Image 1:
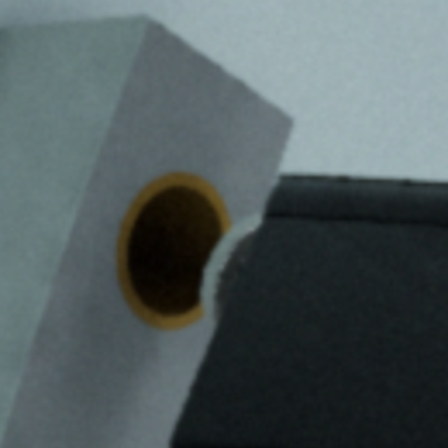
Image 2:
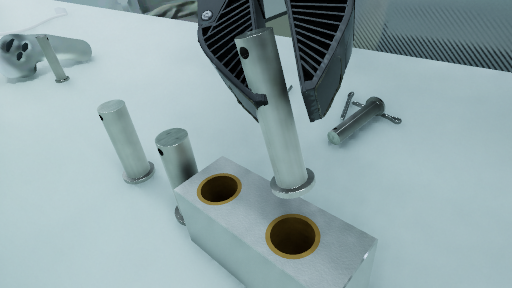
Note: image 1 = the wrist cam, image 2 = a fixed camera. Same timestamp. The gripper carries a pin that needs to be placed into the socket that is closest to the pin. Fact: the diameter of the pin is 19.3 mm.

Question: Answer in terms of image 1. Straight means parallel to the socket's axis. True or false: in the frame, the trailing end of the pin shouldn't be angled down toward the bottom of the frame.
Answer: True

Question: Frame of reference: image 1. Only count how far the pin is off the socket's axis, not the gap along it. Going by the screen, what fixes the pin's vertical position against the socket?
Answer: Bring it higher

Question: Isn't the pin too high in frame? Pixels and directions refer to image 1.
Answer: No

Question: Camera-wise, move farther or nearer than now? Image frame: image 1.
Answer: Farther

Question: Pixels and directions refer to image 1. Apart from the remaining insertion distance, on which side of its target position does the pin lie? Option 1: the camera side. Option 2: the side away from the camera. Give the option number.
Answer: 1

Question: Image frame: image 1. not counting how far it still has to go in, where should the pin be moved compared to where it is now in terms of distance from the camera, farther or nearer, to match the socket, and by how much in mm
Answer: farther, 7 mm
